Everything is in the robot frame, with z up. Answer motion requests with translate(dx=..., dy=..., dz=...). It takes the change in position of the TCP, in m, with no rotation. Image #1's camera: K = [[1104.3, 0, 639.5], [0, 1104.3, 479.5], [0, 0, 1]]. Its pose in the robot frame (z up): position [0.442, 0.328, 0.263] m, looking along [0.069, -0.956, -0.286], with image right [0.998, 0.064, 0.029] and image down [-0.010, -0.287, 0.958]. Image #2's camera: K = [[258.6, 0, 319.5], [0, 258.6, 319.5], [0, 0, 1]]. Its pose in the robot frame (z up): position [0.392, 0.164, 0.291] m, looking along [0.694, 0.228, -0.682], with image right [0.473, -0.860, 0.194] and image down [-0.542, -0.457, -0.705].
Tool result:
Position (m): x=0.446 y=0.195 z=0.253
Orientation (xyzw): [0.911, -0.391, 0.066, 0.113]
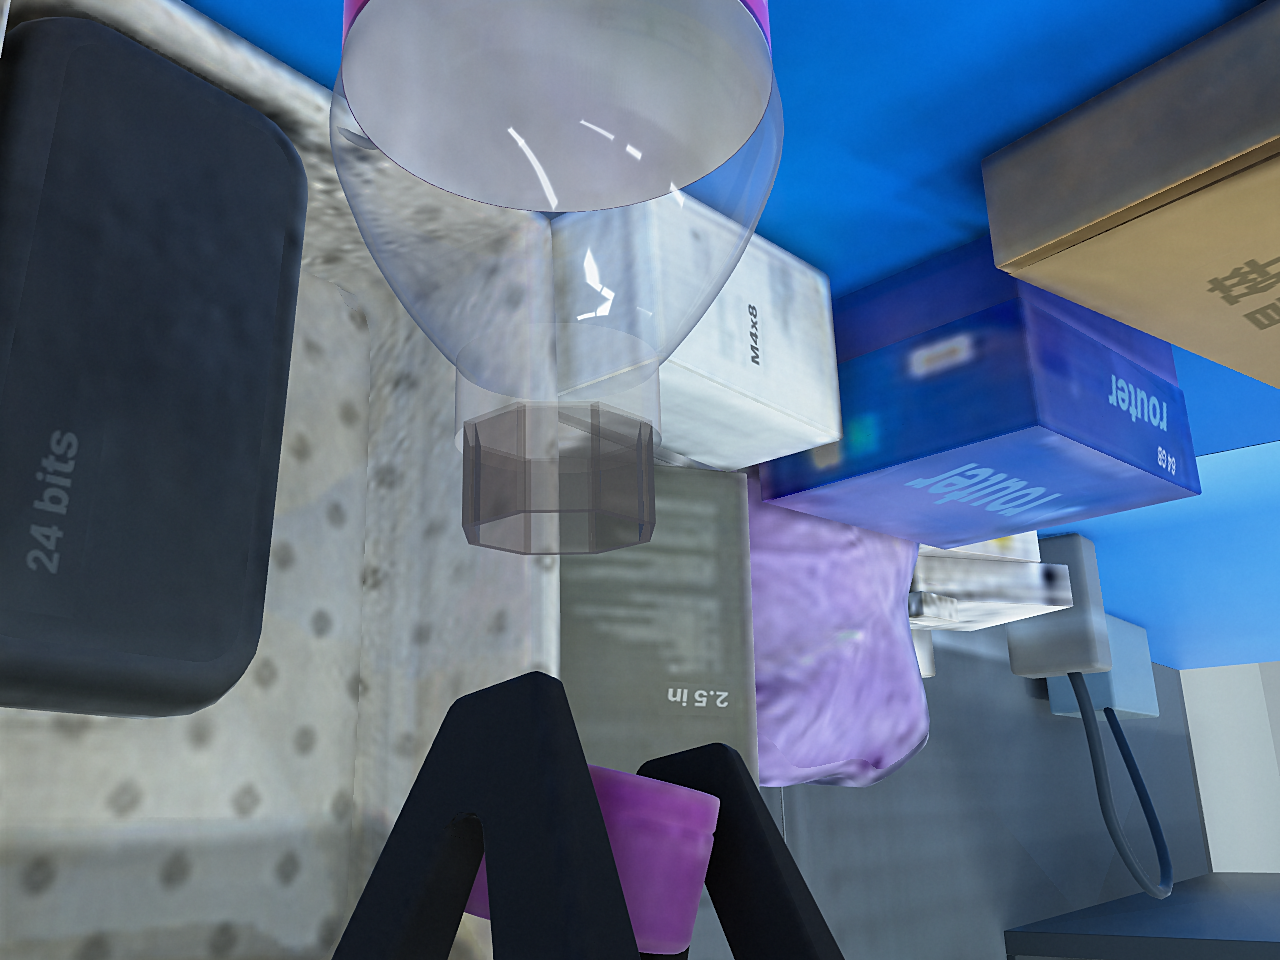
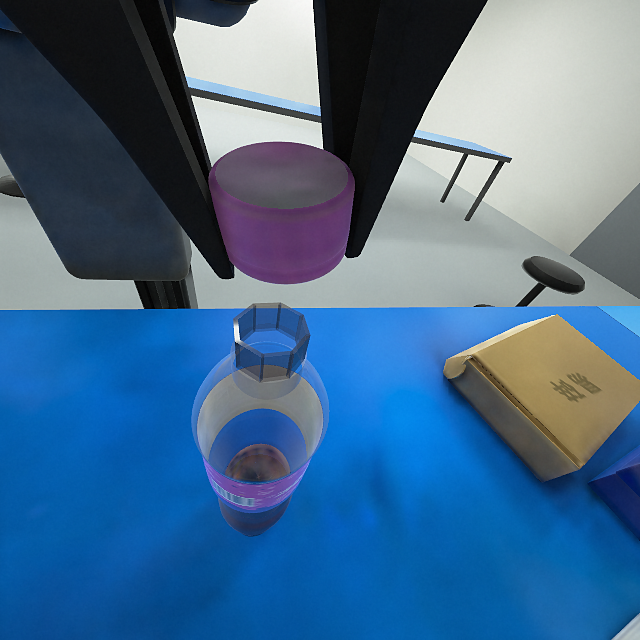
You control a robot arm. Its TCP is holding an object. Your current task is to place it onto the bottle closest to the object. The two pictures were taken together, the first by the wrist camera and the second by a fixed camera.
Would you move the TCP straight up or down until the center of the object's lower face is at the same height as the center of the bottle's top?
translate(dx=0.000, dy=0.000, dz=-0.028)
